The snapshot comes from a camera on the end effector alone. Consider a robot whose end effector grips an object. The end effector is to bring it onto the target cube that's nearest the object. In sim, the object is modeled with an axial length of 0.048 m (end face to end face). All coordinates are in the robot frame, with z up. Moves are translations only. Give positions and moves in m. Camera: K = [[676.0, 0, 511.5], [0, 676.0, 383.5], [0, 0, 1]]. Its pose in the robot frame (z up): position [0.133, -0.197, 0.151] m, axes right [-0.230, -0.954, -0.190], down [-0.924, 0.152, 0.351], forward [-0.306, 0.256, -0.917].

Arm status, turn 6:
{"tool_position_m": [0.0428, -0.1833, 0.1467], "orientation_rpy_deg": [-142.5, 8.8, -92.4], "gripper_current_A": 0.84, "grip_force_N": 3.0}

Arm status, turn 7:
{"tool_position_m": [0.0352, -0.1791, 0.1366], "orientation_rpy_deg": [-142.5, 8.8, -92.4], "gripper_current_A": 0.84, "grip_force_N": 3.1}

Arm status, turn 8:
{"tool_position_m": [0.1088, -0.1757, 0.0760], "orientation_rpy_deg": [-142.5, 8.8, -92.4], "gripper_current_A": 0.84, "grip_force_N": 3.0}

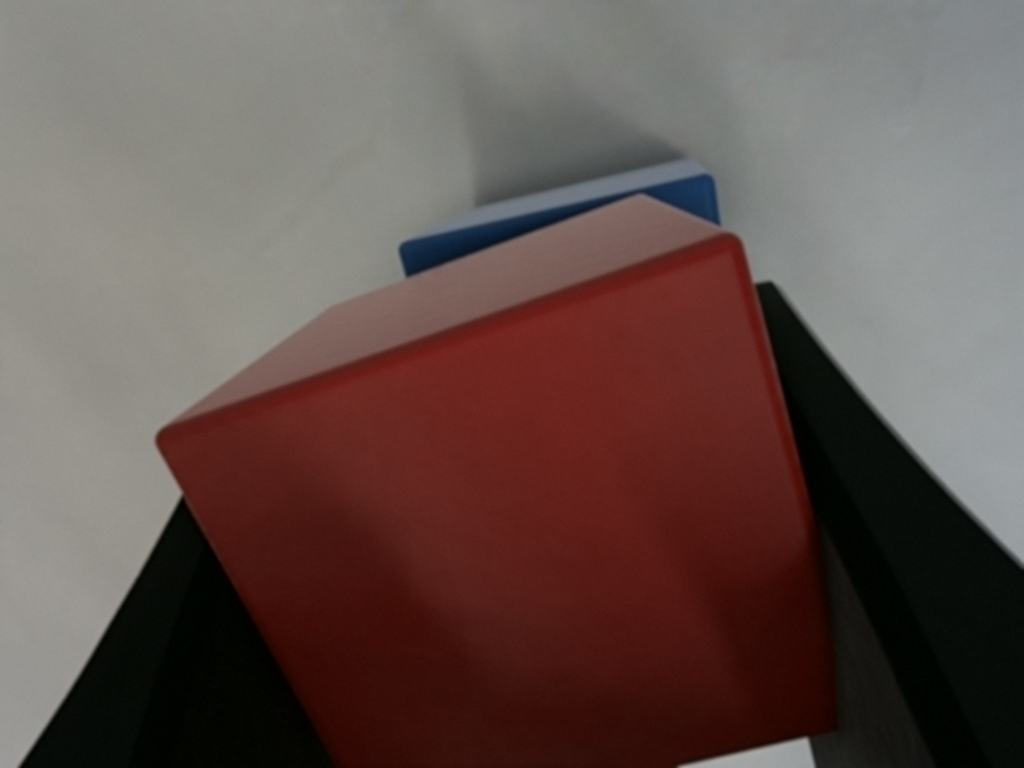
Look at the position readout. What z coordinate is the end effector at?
0.0760 m
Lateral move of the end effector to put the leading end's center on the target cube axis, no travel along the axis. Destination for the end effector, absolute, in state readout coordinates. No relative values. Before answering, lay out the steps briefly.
Now at [0.1088, -0.1757, 0.0760]
Move by [0.0015, -0.0062, 0.0000]
x: 0.1088 + 0.0015 = 0.1103
y: -0.1757 - 0.0062 = -0.1819
z: 0.0760 + 0.0000 = 0.0760
Answer: [0.1103, -0.1819, 0.0760]
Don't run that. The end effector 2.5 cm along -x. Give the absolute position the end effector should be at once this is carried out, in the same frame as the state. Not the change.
[0.0838, -0.1757, 0.0760]
